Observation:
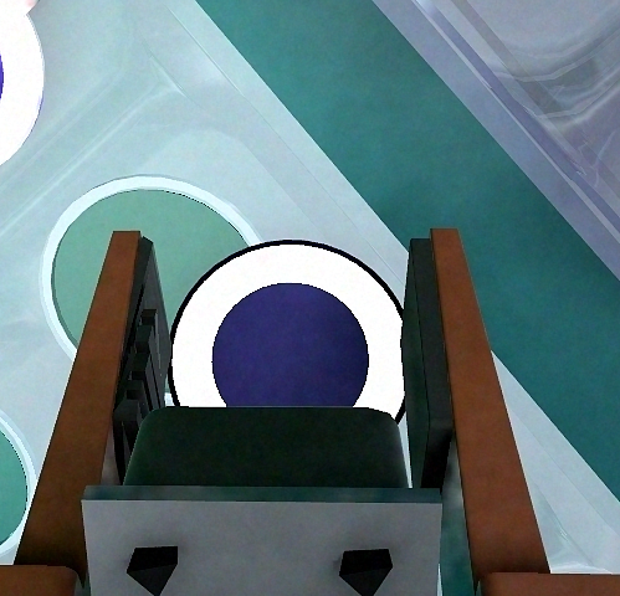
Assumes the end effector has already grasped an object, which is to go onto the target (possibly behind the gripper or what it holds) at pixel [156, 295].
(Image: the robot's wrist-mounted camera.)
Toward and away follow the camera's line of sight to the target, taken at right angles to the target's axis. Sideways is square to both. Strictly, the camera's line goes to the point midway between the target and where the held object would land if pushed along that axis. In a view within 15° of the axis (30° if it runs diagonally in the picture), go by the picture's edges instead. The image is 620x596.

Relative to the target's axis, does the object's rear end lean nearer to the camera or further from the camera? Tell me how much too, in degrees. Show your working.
Leading end at (290, 361)
10 mm back along its center line: (289, 351)
If it were straight, that would be at (282, 387)
The difference has a component of 29.8 px nearer to the camera
At about 5.36 px/mm, that's 29.8 / 5.36 = 5.6 mm
Its rear end leans asin(5.6 / 10) = 34° that way, so its leading end points further from the camera
=> 34° nearer
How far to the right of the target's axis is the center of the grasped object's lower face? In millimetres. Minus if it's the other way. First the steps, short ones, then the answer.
Leading end at (290, 361), target at (156, 295)
Gap along the axis ≈ 14.8 mm
Pushed straight on, it lands at (299, 327)
Its miss has a component of 143.6 px to the right
Scale that way ≈ 5.26 px/mm
Offset = 143.6 / 5.26 = 27.3 mm
=> 27.3
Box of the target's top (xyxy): [38, 177, 277, 403]
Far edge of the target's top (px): (115, 392)
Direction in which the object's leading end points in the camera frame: [0.07, 0.21, 0.97]
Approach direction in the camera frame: [0.17, -0.38, 0.91]
